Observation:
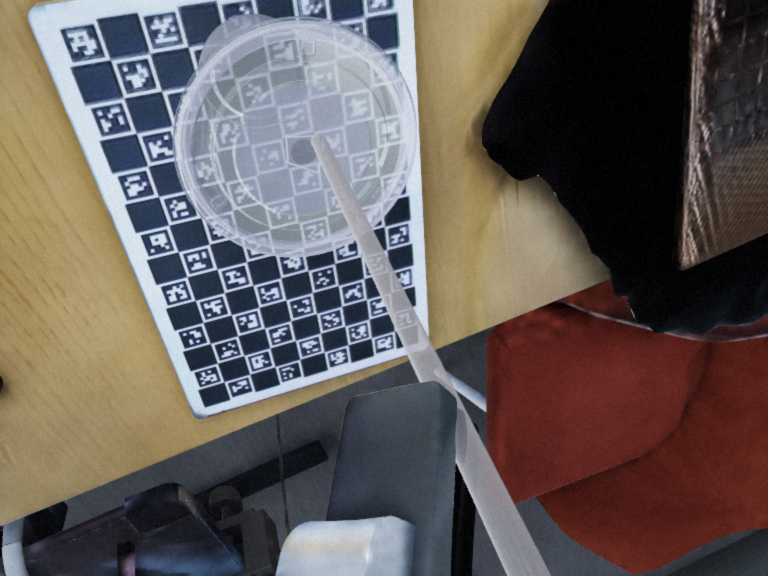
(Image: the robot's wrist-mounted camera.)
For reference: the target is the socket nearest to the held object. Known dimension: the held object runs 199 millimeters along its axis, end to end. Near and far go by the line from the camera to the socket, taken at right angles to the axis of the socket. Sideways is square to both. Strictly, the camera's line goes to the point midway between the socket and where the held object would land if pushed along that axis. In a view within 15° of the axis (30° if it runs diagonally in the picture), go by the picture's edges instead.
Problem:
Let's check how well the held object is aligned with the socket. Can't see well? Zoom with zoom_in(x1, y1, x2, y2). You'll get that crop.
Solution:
zoom_in(220, 30, 380, 190)
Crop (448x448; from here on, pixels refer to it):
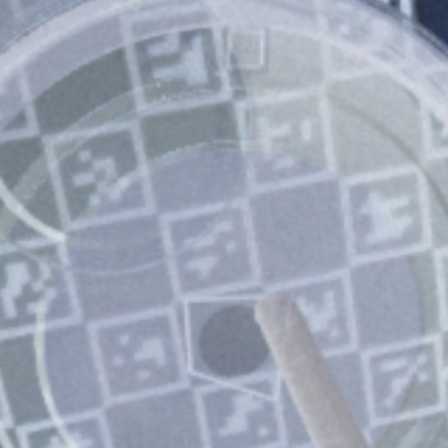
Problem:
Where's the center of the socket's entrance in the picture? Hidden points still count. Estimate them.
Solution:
[247, 343]
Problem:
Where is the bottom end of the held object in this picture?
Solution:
[276, 311]
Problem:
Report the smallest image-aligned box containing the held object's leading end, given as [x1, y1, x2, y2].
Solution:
[254, 290, 298, 332]
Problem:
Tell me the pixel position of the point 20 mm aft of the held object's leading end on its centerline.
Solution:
[304, 368]
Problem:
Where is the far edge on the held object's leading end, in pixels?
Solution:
[287, 329]
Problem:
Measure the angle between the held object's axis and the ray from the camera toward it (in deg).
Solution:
23
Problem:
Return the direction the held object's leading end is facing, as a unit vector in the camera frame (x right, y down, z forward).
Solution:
[-0.26, -0.56, 0.78]
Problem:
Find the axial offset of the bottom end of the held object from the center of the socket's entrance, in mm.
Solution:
14.6
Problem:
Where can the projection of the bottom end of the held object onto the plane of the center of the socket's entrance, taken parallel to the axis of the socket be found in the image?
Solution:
[253, 275]
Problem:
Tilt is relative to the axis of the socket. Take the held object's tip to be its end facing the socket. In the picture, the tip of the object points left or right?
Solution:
right
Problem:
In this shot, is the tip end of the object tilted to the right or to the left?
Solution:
It's tilted to the right.
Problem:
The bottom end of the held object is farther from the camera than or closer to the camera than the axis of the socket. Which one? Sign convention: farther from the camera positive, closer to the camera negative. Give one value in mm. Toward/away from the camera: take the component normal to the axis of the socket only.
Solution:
-8.3
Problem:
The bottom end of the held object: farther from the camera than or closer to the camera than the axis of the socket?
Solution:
Closer
